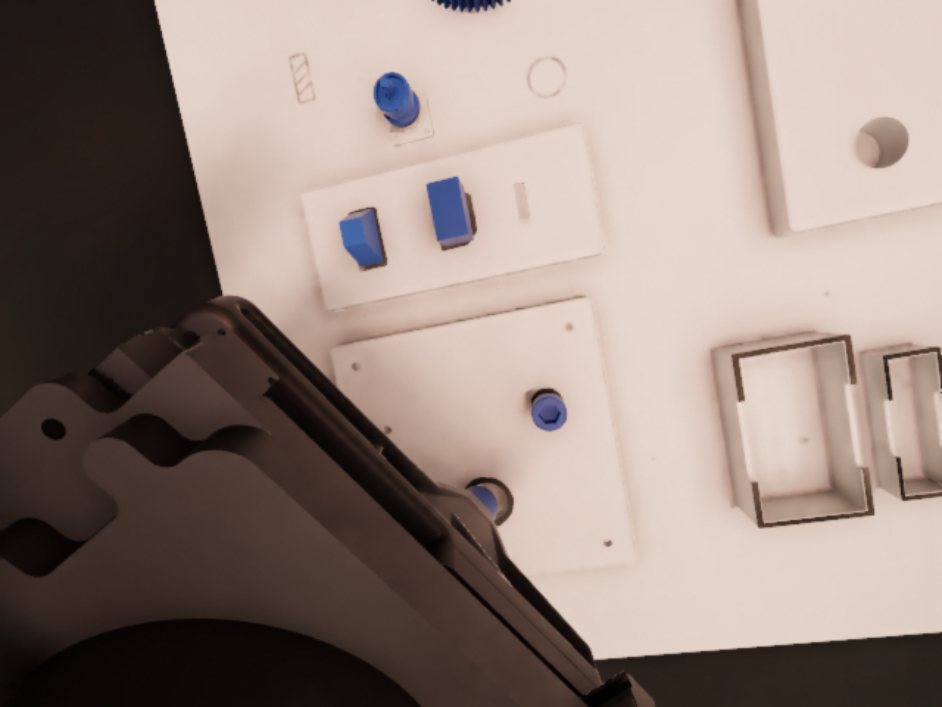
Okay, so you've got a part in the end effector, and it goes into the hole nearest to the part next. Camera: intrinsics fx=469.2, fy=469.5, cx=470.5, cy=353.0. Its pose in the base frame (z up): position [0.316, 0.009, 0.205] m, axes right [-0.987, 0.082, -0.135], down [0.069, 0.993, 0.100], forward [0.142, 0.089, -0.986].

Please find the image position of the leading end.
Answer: (478, 505)
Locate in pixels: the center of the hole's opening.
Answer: (487, 502)
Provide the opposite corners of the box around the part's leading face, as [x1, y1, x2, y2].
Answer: [459, 485, 497, 525]
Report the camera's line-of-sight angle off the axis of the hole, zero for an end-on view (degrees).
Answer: 24
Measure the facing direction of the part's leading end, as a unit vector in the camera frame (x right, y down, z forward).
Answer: [0.23, 0.04, 0.97]
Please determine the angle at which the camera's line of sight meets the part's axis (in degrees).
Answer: 20
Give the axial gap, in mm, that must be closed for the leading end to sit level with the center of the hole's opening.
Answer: 6.9 mm
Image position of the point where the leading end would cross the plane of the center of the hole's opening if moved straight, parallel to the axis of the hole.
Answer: (480, 498)
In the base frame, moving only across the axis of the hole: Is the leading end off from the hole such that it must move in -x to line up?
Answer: yes
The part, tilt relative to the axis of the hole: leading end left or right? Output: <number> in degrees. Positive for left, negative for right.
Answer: -8
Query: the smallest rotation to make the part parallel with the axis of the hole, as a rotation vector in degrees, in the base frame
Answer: [-8, -5, 0]
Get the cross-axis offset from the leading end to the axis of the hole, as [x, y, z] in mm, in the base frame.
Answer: [-3.1, 1.8, 0.0]
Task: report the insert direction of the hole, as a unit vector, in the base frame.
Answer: [0.00, 0.00, -1.00]
